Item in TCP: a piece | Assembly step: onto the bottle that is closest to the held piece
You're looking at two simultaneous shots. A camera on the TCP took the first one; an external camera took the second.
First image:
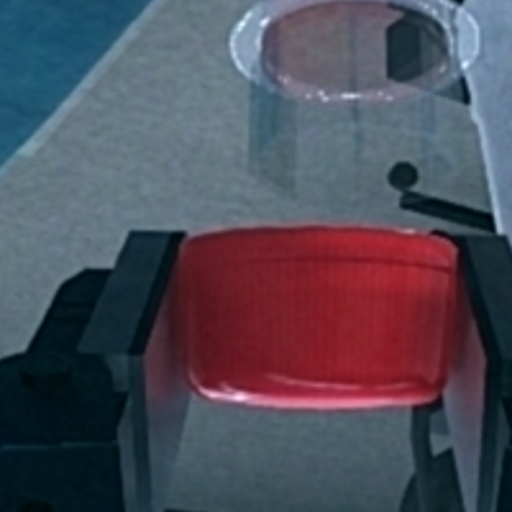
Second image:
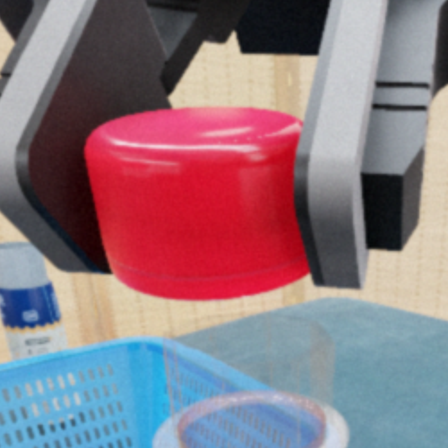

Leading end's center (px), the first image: (318, 246)
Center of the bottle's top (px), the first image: (356, 169)
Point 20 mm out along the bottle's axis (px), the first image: (358, 327)
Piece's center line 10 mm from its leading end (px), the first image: (317, 333)
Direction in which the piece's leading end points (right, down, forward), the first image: [0.00, -0.96, 0.28]
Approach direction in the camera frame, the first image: [-0.01, -0.87, 0.49]
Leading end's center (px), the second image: (223, 252)
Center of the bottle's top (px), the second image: (248, 336)
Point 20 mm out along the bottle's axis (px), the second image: (240, 198)
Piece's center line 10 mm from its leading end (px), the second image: (212, 184)
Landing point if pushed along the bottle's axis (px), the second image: (229, 326)
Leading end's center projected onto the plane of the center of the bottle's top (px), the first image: (318, 155)
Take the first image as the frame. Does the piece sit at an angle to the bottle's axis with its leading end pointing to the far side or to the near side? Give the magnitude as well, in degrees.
Near side, 13°
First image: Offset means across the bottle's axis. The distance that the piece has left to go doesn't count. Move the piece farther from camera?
Yes
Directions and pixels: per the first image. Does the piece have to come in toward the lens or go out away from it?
out
